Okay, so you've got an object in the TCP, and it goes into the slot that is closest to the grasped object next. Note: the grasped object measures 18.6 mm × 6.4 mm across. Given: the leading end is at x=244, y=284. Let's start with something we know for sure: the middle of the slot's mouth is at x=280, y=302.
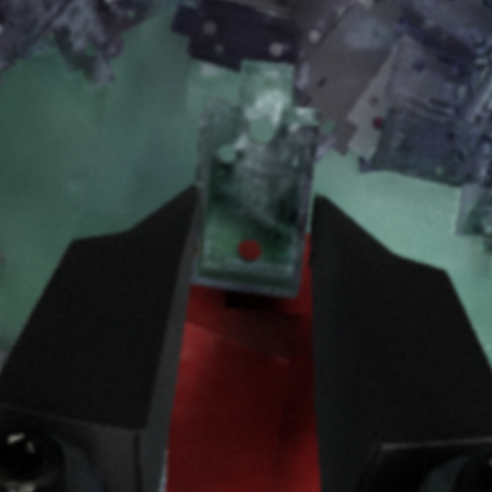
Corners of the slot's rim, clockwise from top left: x=225, y=288, x=333, y=296, x=339, y=315, x=223, y=307
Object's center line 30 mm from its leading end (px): x=261, y=111
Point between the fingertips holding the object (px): x=253, y=202
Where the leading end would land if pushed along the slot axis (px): x=242, y=307

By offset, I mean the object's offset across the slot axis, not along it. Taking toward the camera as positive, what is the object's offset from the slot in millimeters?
4.0 mm

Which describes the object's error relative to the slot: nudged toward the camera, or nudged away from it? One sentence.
It's nudged toward the camera.

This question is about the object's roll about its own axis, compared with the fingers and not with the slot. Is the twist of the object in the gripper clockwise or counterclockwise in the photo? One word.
clockwise

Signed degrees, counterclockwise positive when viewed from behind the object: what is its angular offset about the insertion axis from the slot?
-9

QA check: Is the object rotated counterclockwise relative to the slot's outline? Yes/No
No

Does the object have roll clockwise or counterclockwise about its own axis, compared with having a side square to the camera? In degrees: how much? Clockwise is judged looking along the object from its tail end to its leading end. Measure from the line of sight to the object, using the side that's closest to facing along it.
Clockwise, 6°
